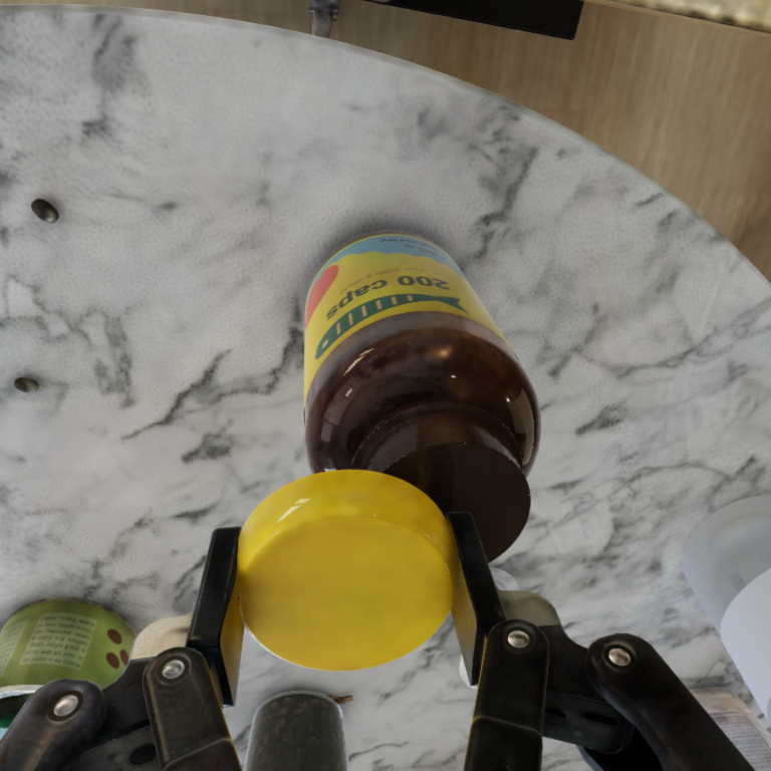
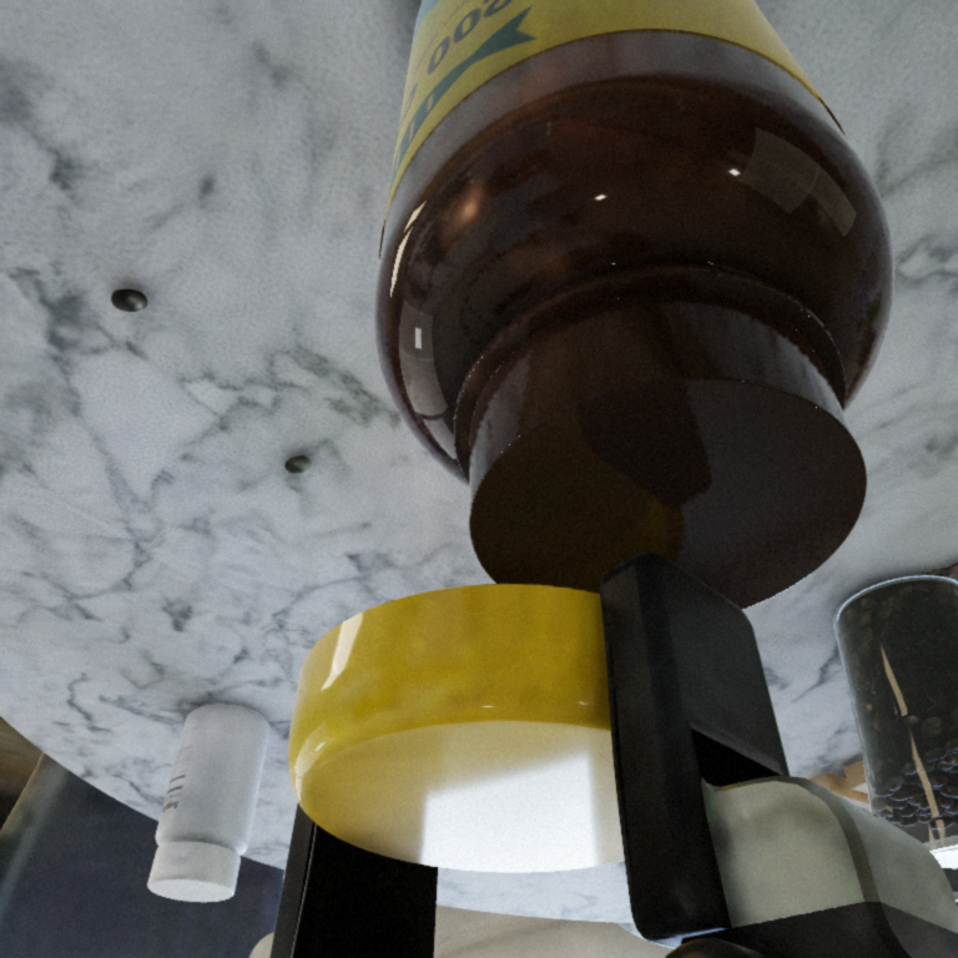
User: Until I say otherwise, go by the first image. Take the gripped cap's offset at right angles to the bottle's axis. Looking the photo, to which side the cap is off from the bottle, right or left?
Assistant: Left
